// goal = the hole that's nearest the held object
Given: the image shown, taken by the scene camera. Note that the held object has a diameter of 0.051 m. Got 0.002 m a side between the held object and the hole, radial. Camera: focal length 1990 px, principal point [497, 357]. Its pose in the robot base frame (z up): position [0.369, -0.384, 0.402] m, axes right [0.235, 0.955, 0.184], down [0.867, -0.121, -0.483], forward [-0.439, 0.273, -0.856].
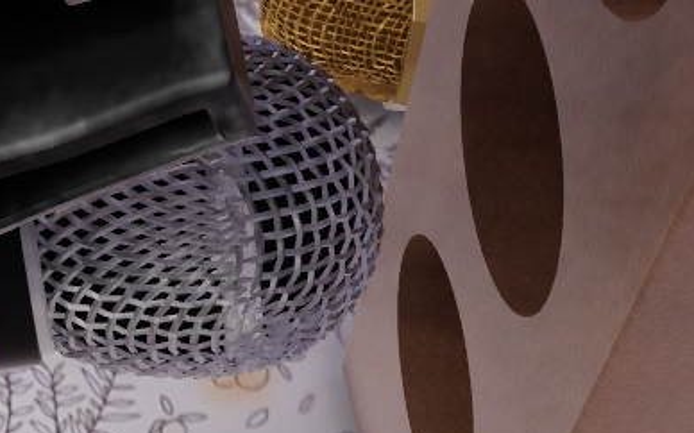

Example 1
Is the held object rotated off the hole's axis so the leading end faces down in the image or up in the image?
up
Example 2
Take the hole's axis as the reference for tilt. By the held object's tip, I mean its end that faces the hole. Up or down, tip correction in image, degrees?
Down 2°
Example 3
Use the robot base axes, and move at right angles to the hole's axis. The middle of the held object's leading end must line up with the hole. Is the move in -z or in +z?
-z
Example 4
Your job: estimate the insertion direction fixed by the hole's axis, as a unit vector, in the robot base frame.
[0.00, 1.00, 0.00]
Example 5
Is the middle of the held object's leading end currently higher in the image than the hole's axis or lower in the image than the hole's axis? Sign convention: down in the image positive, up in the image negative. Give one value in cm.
0.33
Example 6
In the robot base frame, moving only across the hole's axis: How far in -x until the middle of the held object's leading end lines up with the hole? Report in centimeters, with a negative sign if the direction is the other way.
1.25
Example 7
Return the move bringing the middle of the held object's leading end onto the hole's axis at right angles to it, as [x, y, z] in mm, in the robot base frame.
[-12.5, 0.0, -13.2]
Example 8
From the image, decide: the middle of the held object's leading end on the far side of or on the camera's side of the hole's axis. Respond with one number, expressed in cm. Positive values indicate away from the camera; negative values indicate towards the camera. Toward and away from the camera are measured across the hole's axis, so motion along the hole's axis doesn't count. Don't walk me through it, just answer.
-1.79
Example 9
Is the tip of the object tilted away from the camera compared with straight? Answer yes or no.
no
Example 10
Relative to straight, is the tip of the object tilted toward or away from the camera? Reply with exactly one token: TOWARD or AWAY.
TOWARD
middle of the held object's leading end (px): [380, 182]
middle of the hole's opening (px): [508, 148]
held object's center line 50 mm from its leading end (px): [42, 226]
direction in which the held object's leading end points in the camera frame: [0.97, -0.15, 0.20]
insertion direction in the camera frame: [0.95, -0.12, 0.27]
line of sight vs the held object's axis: 81 degrees
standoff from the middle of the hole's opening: 2.58 cm
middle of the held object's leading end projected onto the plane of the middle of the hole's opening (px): [543, 166]
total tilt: 4 degrees
